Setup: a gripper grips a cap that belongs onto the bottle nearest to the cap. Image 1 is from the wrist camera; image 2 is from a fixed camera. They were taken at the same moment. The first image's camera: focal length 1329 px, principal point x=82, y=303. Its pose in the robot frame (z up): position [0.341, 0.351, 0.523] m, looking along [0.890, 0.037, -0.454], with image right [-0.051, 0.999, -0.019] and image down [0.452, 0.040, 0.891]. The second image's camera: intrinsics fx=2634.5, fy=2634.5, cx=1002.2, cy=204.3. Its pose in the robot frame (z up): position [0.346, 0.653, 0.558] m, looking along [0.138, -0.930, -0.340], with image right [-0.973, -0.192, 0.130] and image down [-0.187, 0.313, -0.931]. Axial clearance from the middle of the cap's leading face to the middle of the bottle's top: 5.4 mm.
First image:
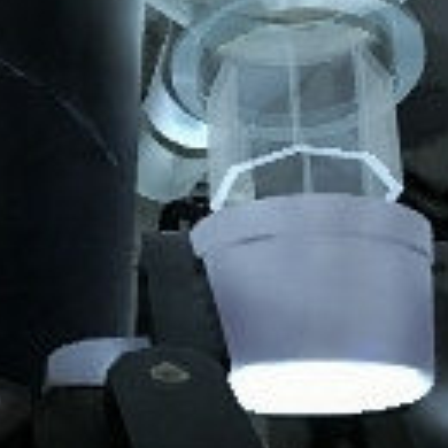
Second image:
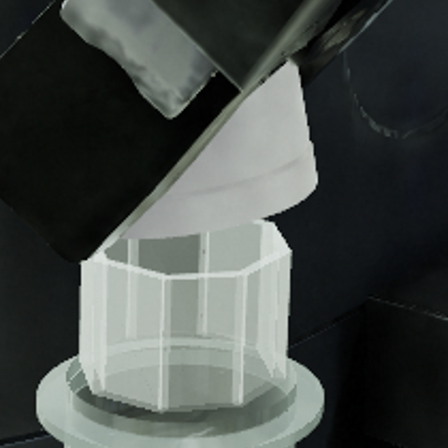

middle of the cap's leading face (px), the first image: x=309, y=234
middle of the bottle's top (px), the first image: x=305, y=198
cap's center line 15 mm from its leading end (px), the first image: x=311, y=353
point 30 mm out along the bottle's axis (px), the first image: x=319, y=421
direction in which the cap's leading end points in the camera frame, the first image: [0.02, -0.96, 0.27]
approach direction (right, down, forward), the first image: [0.02, -0.89, 0.45]
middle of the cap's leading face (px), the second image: x=190, y=199
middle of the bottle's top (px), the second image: x=186, y=241
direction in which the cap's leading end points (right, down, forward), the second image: [0.06, 0.95, 0.31]
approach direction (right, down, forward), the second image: [-0.13, 0.93, 0.34]
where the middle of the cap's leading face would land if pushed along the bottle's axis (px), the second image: x=189, y=242
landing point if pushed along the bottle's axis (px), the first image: x=306, y=196

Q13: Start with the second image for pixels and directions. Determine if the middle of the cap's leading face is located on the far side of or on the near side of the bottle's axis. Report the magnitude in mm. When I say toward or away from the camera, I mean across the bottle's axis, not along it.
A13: near side, 0.3 mm

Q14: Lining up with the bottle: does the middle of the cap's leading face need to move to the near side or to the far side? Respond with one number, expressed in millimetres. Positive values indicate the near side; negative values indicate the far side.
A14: -0.3

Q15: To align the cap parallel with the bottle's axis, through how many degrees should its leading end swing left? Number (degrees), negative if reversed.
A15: 10

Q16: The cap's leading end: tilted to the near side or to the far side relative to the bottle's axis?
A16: near side

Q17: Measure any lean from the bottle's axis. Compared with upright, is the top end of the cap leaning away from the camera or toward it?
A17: away

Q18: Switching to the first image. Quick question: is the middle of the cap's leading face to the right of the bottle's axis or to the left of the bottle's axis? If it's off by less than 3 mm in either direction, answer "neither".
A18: neither
